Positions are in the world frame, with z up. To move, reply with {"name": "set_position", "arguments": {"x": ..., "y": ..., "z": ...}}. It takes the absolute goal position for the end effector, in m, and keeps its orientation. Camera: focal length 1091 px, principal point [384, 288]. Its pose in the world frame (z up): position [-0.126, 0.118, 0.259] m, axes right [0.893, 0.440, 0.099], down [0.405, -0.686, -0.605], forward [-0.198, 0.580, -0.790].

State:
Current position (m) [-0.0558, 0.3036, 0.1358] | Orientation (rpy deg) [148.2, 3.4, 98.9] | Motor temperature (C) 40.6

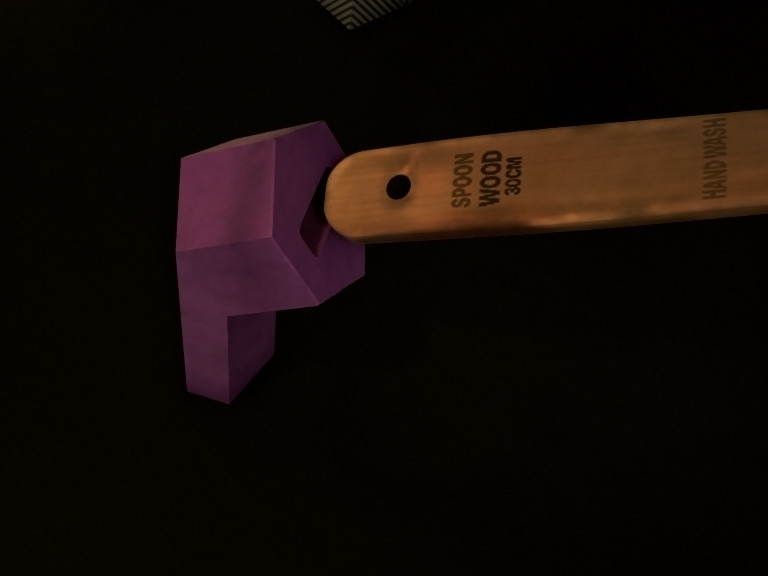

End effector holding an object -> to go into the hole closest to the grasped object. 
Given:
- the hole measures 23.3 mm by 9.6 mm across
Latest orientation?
[148.2, 3.4, 98.9]

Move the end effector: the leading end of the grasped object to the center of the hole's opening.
{"name": "set_position", "arguments": {"x": -0.0562, "y": 0.3005, "z": 0.1350}}
